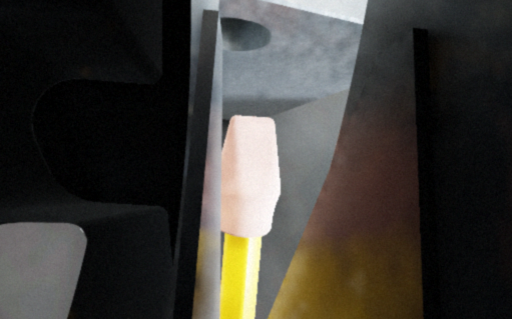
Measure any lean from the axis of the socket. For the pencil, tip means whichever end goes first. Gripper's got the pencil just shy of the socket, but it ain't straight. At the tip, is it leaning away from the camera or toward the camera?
Toward
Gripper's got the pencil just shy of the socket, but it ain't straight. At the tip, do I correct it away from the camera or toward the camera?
Away
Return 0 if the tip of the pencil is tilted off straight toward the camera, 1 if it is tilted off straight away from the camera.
0
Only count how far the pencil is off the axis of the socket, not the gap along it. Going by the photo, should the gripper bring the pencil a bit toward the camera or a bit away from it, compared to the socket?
A bit toward the camera, 7.7 mm.
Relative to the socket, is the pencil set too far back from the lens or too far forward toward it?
Too far back from the lens, 7.7 mm.
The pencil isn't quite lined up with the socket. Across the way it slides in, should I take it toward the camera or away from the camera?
toward
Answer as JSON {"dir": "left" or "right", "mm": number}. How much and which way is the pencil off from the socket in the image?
{"dir": "right", "mm": 4.9}
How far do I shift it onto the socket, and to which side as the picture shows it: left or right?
4.9 mm to the left
